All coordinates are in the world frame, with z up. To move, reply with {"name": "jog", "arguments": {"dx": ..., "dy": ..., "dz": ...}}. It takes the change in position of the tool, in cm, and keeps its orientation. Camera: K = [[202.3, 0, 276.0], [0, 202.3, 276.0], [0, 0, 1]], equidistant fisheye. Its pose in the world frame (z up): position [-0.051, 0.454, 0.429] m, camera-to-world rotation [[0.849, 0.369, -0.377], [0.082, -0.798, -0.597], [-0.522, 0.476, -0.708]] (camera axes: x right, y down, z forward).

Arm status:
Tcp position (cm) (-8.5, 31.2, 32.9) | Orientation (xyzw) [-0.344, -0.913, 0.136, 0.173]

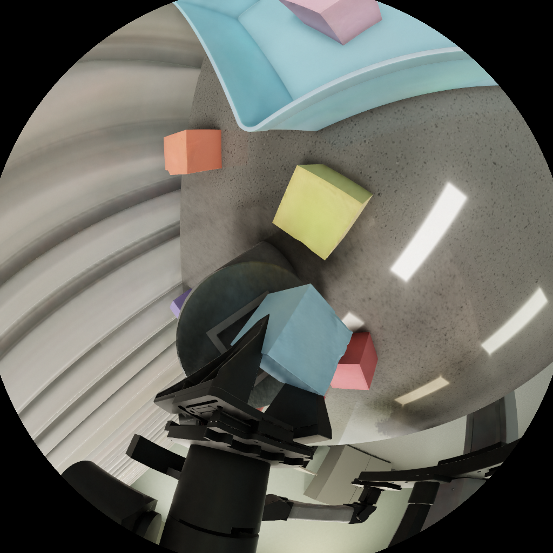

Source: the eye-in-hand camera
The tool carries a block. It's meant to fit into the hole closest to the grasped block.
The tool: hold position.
{"name": "jog", "arguments": {"dx": 0.0, "dy": 0.0, "dz": 0.0}}
